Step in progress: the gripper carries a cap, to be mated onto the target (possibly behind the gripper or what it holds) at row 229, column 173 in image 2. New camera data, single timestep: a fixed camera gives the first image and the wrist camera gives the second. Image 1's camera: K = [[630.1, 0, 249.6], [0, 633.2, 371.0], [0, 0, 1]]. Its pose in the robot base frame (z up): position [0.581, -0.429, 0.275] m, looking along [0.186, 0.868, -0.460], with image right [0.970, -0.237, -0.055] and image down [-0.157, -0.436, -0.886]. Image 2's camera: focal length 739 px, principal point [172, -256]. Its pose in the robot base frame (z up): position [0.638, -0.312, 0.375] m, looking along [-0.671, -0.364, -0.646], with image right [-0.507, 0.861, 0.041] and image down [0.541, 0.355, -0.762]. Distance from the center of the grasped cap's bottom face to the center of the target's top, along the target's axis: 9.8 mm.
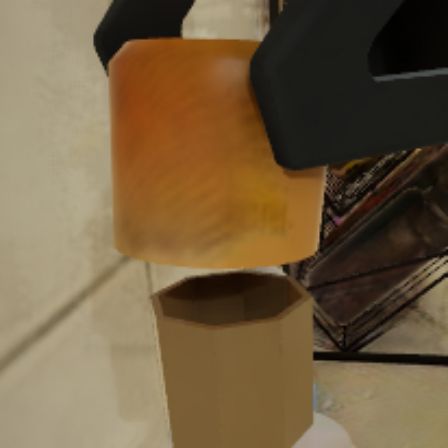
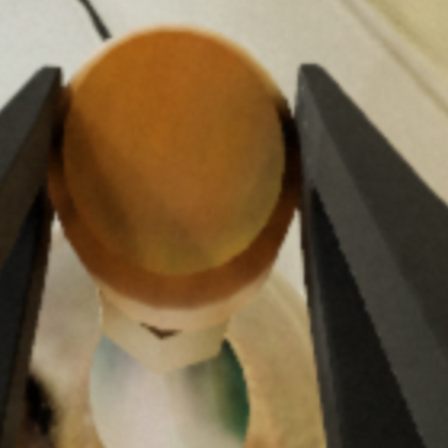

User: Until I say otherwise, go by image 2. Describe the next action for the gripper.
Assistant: Tilt the cap's upper end 6° away from the camera, pivoting on its lower end. Shift the cap 1.7 mm toward the camera. Then guide it straight on.
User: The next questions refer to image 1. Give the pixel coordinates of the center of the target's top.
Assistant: [229, 296]
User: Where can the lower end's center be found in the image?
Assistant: [216, 243]
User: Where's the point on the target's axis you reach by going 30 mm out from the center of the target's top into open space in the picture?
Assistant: [215, 108]
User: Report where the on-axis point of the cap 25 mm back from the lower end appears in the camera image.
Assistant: [217, 74]
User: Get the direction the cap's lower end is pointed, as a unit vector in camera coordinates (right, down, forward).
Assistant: [-0.03, 0.92, 0.40]
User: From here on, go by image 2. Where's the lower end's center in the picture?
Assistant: [177, 195]
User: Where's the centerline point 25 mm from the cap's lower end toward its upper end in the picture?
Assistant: [184, 149]
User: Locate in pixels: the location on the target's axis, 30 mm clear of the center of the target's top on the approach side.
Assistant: [182, 155]
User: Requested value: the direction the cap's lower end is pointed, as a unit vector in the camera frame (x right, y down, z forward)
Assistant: [-0.03, 0.69, 0.73]
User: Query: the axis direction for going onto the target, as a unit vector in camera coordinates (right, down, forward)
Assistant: [-0.04, 0.76, 0.65]
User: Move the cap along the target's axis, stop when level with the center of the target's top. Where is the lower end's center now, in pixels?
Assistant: [174, 217]
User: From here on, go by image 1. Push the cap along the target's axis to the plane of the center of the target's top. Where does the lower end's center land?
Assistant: [221, 299]
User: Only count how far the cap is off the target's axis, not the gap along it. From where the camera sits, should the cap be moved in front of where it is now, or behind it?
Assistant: behind
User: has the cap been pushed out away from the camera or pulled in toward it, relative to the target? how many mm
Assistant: pulled in toward the camera, 0.9 mm
